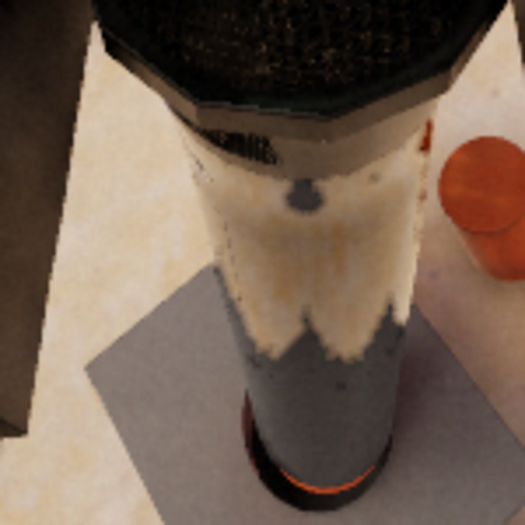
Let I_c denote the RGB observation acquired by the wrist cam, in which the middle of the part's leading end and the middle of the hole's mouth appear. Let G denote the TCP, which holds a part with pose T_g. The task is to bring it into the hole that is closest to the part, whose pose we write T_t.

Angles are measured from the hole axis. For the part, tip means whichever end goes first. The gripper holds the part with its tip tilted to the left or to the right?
The tip is tilted to the left.

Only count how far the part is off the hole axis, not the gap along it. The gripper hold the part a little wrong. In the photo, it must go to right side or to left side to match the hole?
Left side

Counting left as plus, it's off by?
-2 mm
